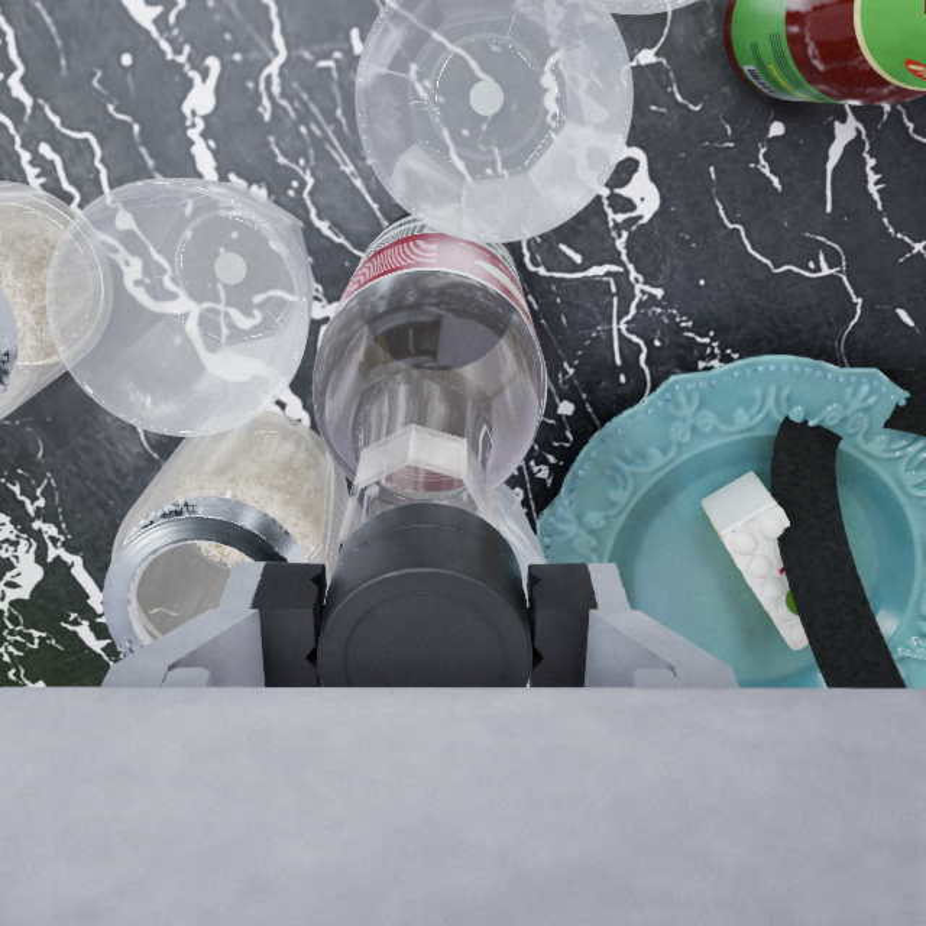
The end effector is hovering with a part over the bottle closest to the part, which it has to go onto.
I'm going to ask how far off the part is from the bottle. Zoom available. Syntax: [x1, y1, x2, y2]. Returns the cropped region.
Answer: [280, 410, 610, 740]
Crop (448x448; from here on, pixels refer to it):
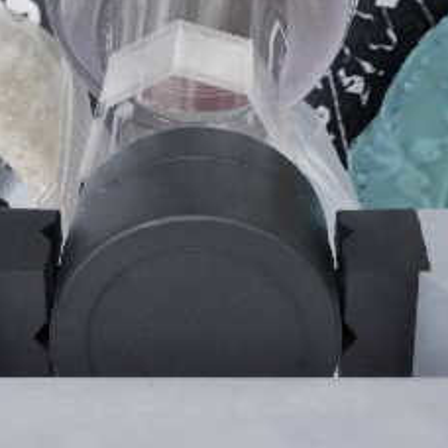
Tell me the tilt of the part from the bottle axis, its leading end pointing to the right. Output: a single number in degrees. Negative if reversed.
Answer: -1
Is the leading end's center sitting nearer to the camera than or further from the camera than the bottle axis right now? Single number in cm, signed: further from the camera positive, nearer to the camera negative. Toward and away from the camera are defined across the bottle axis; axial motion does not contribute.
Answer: 0.42
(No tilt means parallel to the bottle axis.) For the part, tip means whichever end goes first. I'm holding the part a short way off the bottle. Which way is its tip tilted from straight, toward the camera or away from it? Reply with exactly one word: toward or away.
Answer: toward
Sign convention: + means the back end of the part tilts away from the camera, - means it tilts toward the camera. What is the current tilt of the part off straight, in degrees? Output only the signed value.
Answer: +4
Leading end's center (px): (198, 240)
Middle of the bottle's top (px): (185, 164)
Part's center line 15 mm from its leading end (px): (196, 305)
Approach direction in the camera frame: [-0.01, -0.34, 0.94]
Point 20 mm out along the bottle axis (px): (179, 229)
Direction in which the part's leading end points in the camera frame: [-0.02, -0.40, 0.92]
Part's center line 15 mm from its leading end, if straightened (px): (195, 298)
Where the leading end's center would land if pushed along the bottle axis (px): (201, 193)
